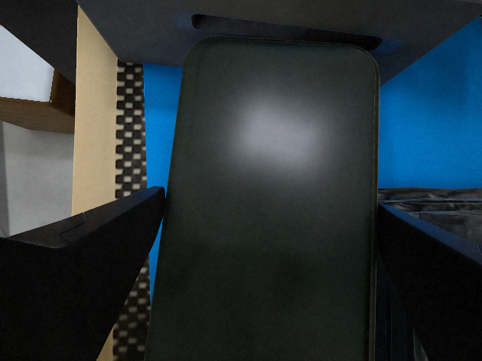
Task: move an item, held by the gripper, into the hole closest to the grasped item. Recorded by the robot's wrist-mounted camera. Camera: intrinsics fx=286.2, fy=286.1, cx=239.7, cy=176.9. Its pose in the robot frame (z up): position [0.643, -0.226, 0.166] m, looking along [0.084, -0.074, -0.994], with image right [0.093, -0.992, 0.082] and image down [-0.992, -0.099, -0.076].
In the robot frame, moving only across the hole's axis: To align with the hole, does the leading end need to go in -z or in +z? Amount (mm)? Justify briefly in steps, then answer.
Move right ≈ 2.1 mm, along [0.00, -0.98, 0.19]
Move away from the camera ≈ -0.1 mm, along [0.00, -0.19, -0.98]
z: 2.1 × 0.19 + -0.1 × -0.98 = 0.5 mm
=> +z, 0.5 mm
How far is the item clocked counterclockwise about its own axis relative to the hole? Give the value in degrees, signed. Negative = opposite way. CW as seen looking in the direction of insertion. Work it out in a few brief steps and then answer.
Across its leading end, its midline runs from (206, 38) to (358, 48)
Matched to the hole, that would run from (206, 34) to (355, 53)
So it's rolled about 6° counterclockwise
=> 6
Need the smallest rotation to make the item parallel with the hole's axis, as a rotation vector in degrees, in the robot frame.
[0, -4, 0]
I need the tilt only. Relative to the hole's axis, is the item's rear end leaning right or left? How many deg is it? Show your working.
Leading end at (281, 43)
50 mm back along its center line: (273, 156)
If it were straight, that would be at (272, 158)
The difference has a component of 0.9 px right
At about 2.45 px/mm, that's 0.9 / 2.45 = 0.4 mm
Its rear end leans asin(0.4 / 50) = 0° that way
=> 0 deg
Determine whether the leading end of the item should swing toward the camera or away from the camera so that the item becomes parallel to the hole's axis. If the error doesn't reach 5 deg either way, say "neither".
neither
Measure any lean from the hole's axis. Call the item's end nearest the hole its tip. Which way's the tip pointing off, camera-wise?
Away from the camera.
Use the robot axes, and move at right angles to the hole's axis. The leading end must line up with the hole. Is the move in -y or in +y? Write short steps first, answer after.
Move right ≈ 2.1 mm, along [0.00, -0.98, 0.19]
Move away from the camera ≈ -0.1 mm, along [0.00, -0.19, -0.98]
y: 2.1 × -0.98 + -0.1 × -0.19 = -2.0 mm
=> -y
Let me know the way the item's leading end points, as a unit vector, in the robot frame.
[1.00, -0.01, -0.07]
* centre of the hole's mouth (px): (287, 33)
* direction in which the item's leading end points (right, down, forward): [0.09, -0.98, 0.15]
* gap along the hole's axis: 4.7 mm
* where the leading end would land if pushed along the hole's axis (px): (282, 33)
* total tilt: 4 deg
